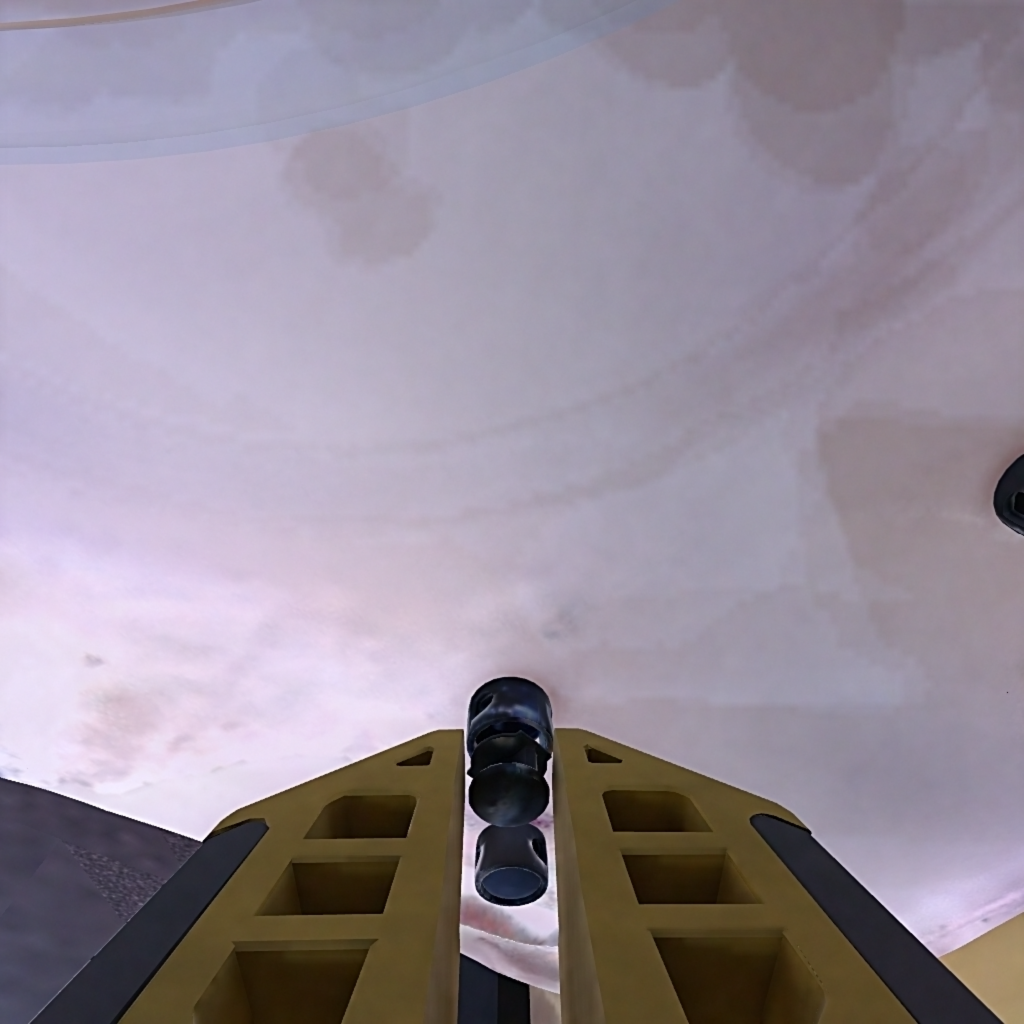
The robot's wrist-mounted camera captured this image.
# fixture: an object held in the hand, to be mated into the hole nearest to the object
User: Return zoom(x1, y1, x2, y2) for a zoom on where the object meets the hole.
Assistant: zoom(430, 700, 610, 880)
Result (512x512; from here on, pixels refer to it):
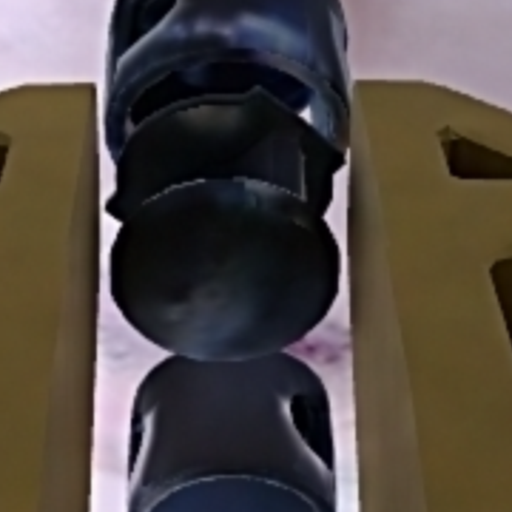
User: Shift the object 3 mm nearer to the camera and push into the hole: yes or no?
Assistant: No. That move goes the wrong way. Tilt the object's rear end 3° further from the camera, pivoting on its leading end. Shift the object 3 mm further from the camera. Then push it straight in.
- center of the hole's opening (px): (228, 138)
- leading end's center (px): (224, 173)
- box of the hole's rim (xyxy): [124, 63, 331, 208]
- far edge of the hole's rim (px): (228, 209)
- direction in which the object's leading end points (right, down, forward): [-0.01, -0.39, 0.92]
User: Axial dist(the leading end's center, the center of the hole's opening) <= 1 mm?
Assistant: no
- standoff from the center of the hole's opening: 5 mm
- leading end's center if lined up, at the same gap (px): (228, 208)
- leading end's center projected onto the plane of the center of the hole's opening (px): (223, 104)
